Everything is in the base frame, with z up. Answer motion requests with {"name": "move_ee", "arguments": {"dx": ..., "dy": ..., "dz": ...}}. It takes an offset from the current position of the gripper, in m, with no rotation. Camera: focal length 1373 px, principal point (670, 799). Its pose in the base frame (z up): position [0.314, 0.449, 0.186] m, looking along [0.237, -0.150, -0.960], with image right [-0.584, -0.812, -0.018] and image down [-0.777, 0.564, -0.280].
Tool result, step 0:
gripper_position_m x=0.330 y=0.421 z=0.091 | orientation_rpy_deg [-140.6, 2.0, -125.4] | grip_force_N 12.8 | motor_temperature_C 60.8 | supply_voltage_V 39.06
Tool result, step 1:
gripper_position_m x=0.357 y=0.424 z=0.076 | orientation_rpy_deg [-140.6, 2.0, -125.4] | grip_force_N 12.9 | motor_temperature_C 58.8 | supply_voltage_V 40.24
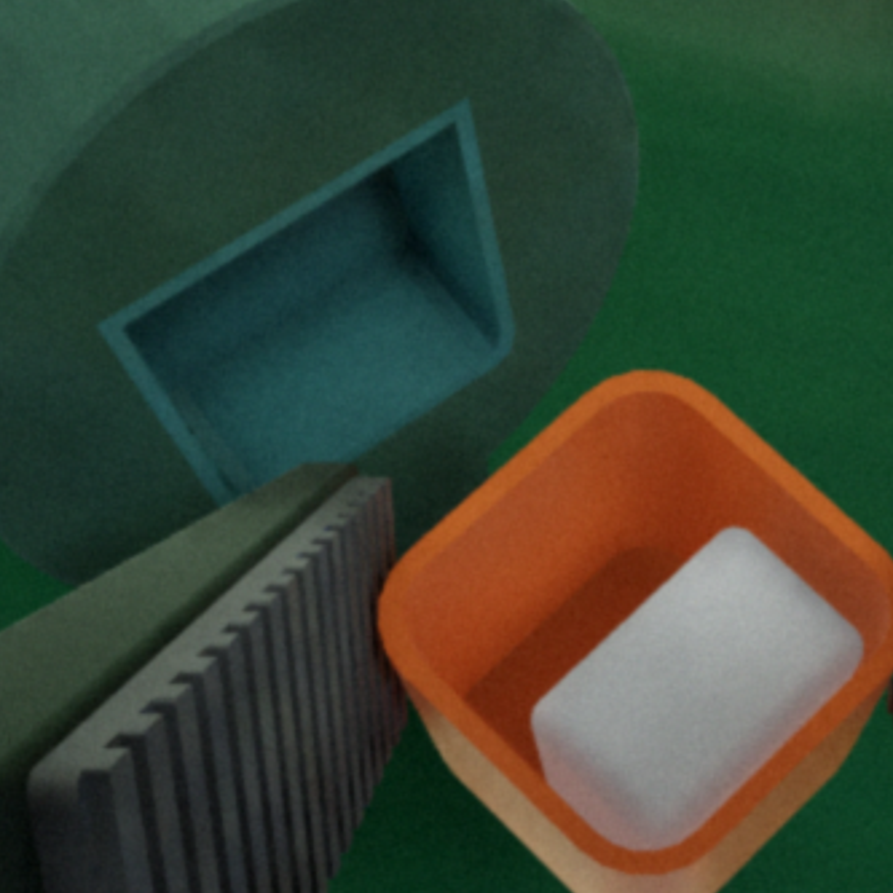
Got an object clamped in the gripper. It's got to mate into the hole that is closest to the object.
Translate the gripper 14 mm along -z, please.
{"name": "move_ee", "arguments": {"dx": 0.000, "dy": 0.000, "dz": -0.014}}

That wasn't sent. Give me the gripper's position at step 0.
x=0.330 y=0.421 z=0.091

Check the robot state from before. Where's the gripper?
x=0.357 y=0.424 z=0.076
